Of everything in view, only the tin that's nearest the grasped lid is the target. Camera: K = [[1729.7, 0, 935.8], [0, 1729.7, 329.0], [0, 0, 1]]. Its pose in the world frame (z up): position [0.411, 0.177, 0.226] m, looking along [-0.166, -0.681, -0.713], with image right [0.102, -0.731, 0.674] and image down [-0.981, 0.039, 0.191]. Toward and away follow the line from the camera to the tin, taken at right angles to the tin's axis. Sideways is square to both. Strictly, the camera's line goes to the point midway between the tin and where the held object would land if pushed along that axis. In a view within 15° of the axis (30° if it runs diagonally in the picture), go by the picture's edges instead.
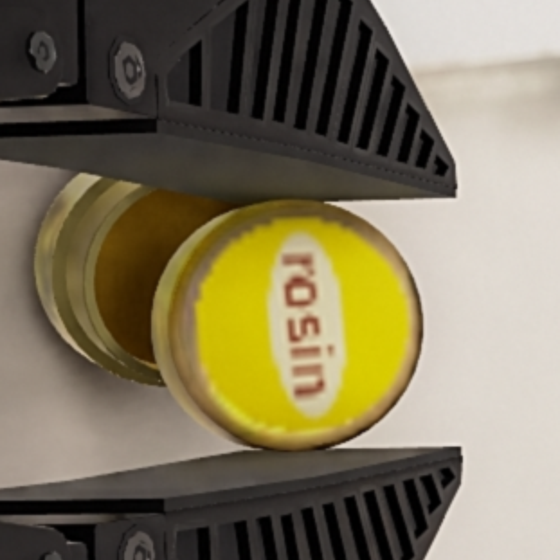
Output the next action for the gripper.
Tilt the grasped lid's tail end 9° down in the image and 9° away from the camera, pivoting on its leading end. Shift the grasped lid 1 mm up in the image and 7 mm toward the camera. Then guide it straight on.
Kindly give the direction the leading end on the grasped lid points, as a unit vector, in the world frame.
[-0.21, -0.06, -0.98]
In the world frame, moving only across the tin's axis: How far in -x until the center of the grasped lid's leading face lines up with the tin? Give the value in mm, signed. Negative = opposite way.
-4
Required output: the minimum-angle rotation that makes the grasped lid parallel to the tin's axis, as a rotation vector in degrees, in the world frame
[3, -12, 0]
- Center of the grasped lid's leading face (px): x=282, y=326
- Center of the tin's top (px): x=199, y=278
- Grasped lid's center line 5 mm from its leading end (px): x=296, y=325
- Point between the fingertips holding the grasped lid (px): x=349, y=324
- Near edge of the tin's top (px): x=96, y=230
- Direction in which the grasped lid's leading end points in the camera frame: [-0.64, 0.02, 0.77]
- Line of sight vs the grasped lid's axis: 19°
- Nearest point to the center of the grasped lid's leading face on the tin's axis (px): x=233, y=294
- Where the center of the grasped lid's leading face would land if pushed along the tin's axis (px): x=247, y=310
